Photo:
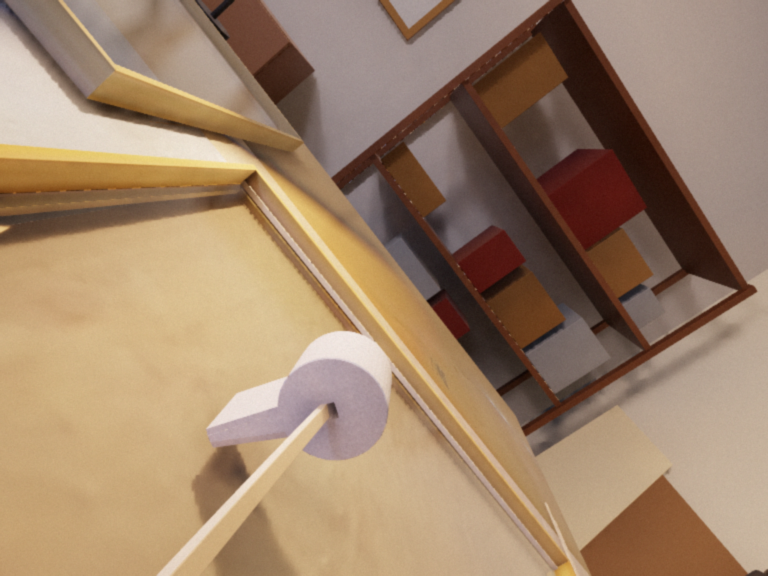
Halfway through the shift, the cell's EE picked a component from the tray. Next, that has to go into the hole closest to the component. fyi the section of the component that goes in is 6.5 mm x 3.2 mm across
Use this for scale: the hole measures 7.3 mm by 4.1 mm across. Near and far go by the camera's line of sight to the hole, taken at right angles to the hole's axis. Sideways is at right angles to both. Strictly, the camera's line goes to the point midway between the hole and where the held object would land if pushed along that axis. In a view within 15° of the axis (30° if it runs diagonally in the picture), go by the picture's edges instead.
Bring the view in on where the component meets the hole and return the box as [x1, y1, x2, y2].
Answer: [280, 370, 380, 470]
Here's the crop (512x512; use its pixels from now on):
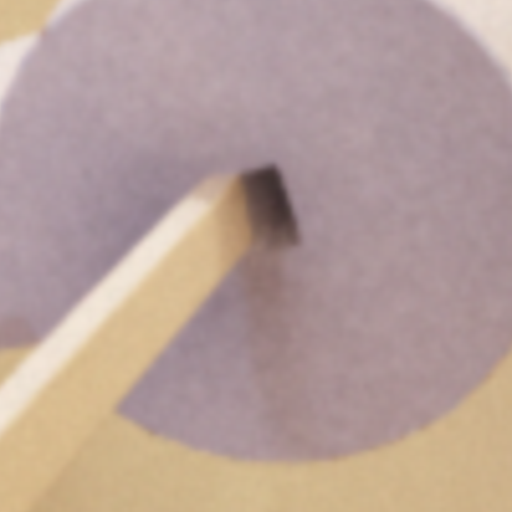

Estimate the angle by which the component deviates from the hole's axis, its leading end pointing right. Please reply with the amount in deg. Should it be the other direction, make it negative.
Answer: 7

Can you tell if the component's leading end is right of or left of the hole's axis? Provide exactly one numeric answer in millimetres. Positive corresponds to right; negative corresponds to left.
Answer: -2.9

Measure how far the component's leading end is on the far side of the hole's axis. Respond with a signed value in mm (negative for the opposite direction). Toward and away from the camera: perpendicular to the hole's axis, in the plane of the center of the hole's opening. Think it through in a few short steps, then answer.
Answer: Leading end at (227, 211), hole at (266, 209)
Gap along the axis ≈ 4.6 mm
Pushed straight in, it lands at (238, 185)
Its miss has a component of 12.8 px towards the camera
Scale that way ≈ 11.09 px/mm
Offset = 12.8 / 11.09 = 1.2 mm
Final answer: -1.2

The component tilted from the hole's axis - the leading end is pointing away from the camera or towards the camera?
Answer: Away

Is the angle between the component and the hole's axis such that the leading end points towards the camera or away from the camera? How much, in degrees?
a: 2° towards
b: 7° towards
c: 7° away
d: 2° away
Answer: c

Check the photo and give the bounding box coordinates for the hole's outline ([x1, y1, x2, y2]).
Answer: [230, 164, 303, 254]

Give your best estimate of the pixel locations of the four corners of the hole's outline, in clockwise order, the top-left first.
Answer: (230, 175), (277, 164), (303, 244), (256, 254)

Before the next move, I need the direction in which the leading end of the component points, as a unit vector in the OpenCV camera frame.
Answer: [0.14, -0.05, 0.99]

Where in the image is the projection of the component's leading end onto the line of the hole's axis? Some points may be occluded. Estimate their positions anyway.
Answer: (257, 236)
